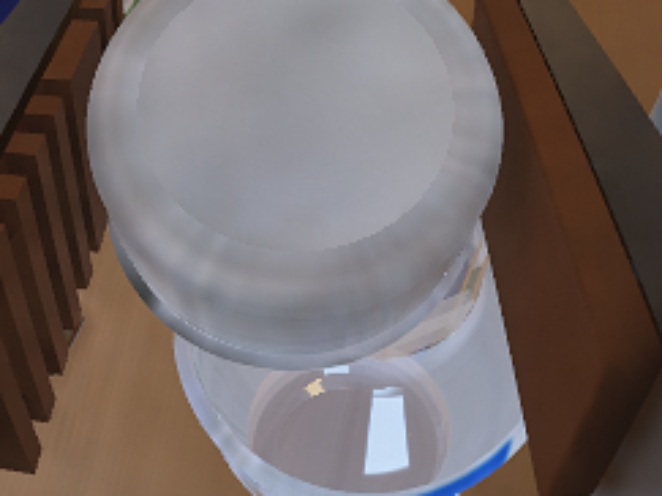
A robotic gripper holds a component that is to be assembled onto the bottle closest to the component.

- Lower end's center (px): (291, 191)
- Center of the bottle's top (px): (389, 226)
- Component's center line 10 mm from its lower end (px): (294, 142)
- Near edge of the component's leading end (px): (273, 372)

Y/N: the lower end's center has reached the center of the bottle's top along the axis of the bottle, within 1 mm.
No
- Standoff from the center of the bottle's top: 21.6 mm
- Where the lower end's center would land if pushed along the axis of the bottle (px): (298, 276)

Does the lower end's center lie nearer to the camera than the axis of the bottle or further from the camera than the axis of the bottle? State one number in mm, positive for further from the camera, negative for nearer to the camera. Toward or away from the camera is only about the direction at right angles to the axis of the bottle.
-6.4

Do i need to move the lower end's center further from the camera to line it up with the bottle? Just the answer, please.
Yes

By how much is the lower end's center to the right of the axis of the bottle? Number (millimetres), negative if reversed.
-9.3

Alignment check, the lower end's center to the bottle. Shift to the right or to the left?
Right

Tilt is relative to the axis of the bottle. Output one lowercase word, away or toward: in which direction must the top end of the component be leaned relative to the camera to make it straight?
away

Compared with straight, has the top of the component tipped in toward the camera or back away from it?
It has tipped 4 degrees in toward the camera.
